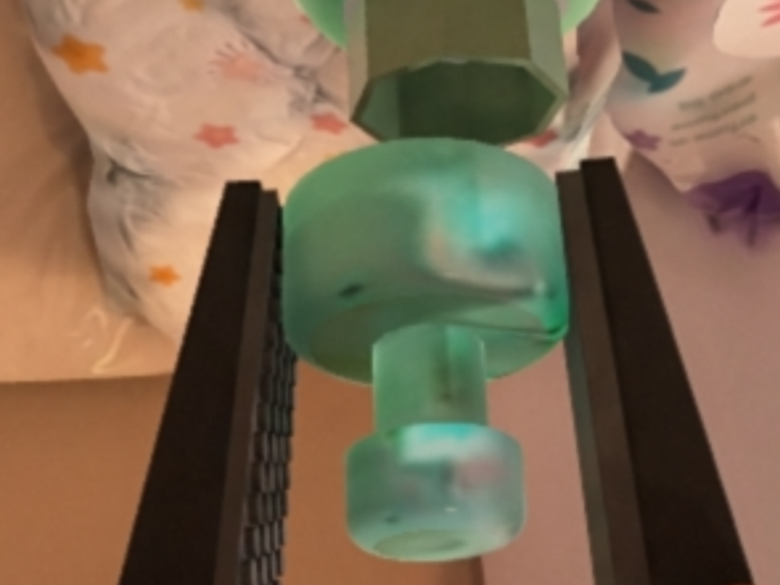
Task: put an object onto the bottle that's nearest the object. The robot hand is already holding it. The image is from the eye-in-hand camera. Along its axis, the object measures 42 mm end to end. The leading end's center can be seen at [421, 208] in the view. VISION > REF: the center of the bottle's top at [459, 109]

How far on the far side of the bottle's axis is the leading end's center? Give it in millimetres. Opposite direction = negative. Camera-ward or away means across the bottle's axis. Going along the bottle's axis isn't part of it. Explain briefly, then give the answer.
Leading end at [421, 208], bottle at [459, 109]
Gap along the axis ≈ 14.2 mm
Pushed straight on, it lands at [415, 106]
Its miss has a component of 5.8 px nearer to the camera
Scale that way ≈ 3.81 px/mm
Offset = 5.8 / 3.81 = 1.5 mm
So: -1.5
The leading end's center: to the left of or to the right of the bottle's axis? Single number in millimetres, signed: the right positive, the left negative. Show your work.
Leading end at [421, 208], bottle at [459, 109]
Gap along the axis ≈ 14.2 mm
Pushed straight on, it lands at [415, 106]
Its miss has a component of 43.2 px to the left
Scale that way ≈ 7.89 px/mm
Offset = 43.2 / 7.89 = 5.5 mm
So: -5.5
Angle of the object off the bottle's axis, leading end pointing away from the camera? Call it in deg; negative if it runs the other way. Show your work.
If it were straight, the object would be seen about 65° from end-on
It's seen about 61° from end-on
Its back end leans 65 - 61 = 4° nearer to the camera, so its leading end points further from the camera
So: 4
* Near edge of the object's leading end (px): [414, 135]
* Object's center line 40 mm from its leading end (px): [436, 527]
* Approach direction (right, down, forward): [-0.04, -0.82, 0.57]
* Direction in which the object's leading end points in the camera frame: [-0.03, -0.78, 0.62]
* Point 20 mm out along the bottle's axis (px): [469, 254]
